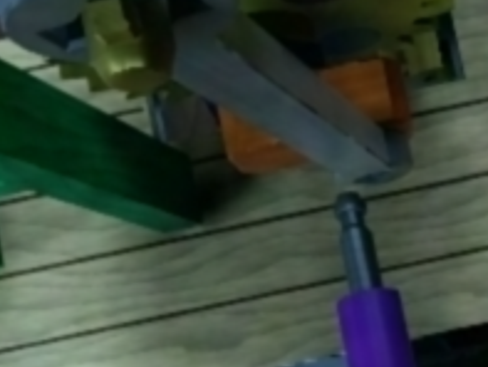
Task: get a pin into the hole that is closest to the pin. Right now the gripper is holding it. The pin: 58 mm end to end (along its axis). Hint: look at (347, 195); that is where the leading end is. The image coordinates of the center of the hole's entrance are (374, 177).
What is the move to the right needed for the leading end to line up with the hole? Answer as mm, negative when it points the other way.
+5.6

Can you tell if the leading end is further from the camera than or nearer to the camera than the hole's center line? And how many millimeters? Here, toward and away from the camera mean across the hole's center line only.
Can't tell exactly from this view: somewhere between 11.0 mm nearer and 1.0 mm nearer. A closer look or another angle would help.

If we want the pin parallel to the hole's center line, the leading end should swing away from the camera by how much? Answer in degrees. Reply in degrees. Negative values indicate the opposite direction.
-13

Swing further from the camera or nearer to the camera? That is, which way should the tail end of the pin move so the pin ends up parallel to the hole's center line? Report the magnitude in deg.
further, 13 degrees
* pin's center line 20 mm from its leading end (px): (368, 300)
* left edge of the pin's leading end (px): (332, 198)
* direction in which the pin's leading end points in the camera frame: [-0.21, -0.95, 0.24]
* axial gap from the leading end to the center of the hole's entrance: 3.3 mm
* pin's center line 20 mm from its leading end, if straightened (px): (370, 305)
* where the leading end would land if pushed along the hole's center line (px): (343, 178)
